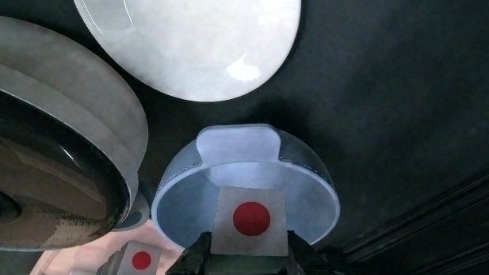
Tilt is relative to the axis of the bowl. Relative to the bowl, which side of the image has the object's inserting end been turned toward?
Right

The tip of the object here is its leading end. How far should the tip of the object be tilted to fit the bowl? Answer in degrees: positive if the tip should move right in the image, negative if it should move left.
-1.6°

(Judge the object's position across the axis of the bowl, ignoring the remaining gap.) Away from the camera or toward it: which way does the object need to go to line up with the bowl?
away

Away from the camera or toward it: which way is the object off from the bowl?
toward

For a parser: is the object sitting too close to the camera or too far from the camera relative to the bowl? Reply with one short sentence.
It is too close to the camera.

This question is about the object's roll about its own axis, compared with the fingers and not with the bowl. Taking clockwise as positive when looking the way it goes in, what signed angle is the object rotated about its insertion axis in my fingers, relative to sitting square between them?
5.1°
